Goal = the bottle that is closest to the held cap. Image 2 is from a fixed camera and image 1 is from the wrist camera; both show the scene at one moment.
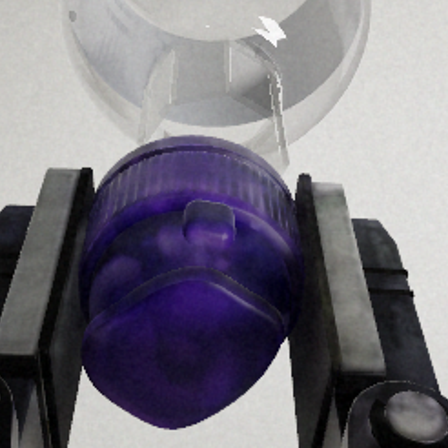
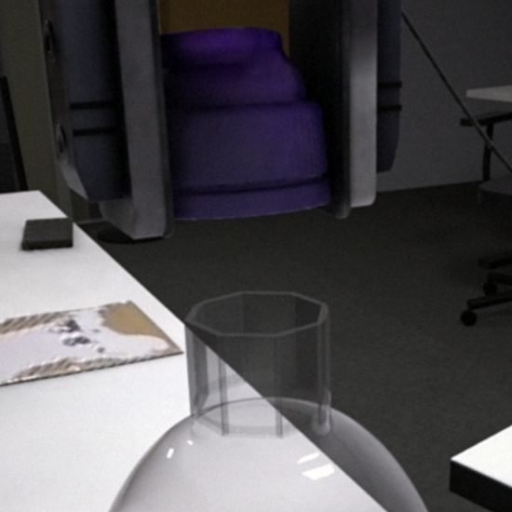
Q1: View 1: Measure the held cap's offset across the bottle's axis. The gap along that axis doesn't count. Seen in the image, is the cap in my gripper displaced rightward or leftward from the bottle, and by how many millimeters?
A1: Leftward, 3.1 mm

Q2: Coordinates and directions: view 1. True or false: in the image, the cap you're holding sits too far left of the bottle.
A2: True

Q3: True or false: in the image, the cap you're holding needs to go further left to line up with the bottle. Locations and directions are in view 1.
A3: False

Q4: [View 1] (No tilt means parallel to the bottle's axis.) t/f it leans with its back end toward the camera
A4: true

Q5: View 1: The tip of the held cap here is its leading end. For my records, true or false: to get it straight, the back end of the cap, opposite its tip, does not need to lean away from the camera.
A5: False

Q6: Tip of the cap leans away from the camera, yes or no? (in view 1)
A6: Yes
